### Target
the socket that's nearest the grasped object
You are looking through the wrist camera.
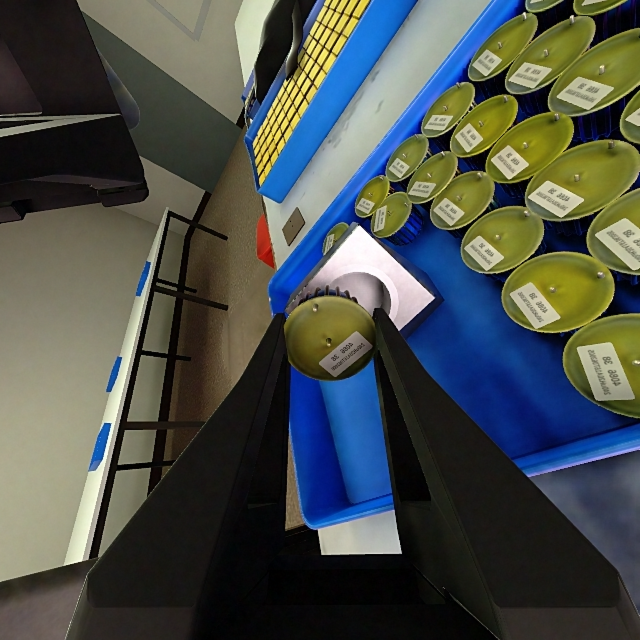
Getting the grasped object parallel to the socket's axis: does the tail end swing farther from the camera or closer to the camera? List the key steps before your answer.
If it were straight, the grasped object would be seen about 21° from end-on
It's seen about 23° from end-on
Its tail end leans 23 - 21 = 2° farther from the camera, so its leading end points closer to the camera
Final answer: Closer
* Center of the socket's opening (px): (355, 306)
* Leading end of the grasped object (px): (328, 314)
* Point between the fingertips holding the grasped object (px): (329, 318)
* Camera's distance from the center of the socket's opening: 12.8 cm
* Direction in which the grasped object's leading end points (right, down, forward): [0.02, -0.41, 0.91]
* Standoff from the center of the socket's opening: 8.1 mm
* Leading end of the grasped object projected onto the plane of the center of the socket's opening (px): (328, 308)
